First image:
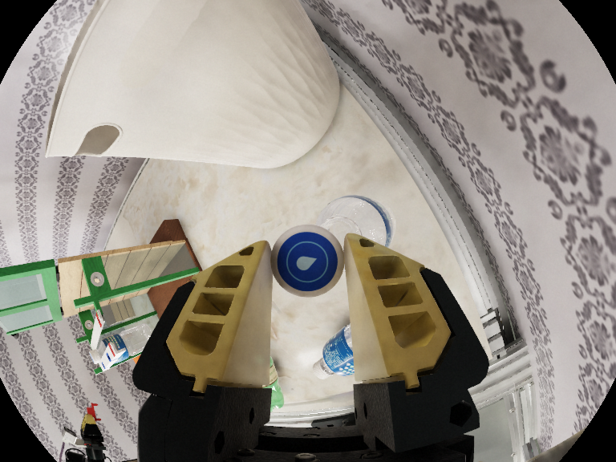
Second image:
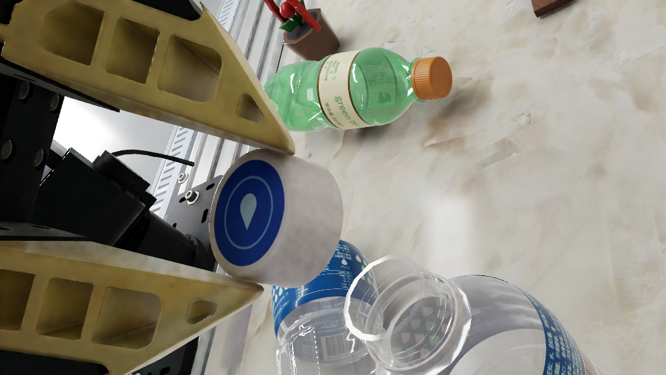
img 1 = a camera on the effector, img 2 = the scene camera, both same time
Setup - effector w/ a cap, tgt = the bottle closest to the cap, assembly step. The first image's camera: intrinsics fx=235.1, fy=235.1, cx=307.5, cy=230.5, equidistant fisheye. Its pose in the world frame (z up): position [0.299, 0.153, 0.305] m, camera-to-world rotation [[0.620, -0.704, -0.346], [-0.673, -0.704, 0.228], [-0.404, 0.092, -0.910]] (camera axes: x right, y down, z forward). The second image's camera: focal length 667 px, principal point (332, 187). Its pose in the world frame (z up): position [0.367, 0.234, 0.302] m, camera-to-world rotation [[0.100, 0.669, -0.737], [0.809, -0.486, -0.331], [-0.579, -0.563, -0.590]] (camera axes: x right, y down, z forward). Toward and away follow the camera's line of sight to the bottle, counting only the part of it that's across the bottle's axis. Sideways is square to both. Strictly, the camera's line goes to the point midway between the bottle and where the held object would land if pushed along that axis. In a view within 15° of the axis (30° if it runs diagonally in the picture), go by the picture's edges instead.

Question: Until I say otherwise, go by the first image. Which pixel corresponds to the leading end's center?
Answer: (308, 257)

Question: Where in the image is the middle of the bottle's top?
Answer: (332, 242)

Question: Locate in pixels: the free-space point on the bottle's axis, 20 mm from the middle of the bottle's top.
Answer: (320, 247)

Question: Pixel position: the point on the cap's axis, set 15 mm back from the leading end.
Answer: (307, 262)

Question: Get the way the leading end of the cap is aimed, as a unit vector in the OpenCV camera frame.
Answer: [0.03, -0.01, 1.00]

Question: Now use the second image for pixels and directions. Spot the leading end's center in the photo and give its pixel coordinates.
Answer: (296, 223)

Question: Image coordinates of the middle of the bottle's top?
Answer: (383, 295)

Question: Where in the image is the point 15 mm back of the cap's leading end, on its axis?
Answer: (248, 212)

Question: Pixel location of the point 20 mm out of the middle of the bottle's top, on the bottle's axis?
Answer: (340, 259)

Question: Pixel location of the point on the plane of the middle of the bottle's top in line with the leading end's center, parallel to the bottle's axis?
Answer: (378, 294)

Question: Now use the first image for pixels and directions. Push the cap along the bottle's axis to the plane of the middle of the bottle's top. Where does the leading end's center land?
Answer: (332, 245)

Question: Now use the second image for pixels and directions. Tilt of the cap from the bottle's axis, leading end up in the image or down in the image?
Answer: up

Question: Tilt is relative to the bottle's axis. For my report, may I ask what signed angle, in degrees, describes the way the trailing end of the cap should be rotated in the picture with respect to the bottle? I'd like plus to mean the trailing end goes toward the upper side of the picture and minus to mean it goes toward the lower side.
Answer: +20°

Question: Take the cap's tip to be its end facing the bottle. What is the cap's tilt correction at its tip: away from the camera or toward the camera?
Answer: The tip needs 10° toward the camera.

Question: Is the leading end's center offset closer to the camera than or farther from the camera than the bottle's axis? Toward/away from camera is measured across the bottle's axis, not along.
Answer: farther

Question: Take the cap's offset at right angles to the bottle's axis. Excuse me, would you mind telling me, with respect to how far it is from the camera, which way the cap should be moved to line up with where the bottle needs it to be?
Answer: Nearer the camera

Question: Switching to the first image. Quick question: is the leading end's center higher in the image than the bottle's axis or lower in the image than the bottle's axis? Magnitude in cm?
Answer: lower, 0.17 cm

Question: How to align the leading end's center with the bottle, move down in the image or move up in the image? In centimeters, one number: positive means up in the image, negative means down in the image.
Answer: 0.17
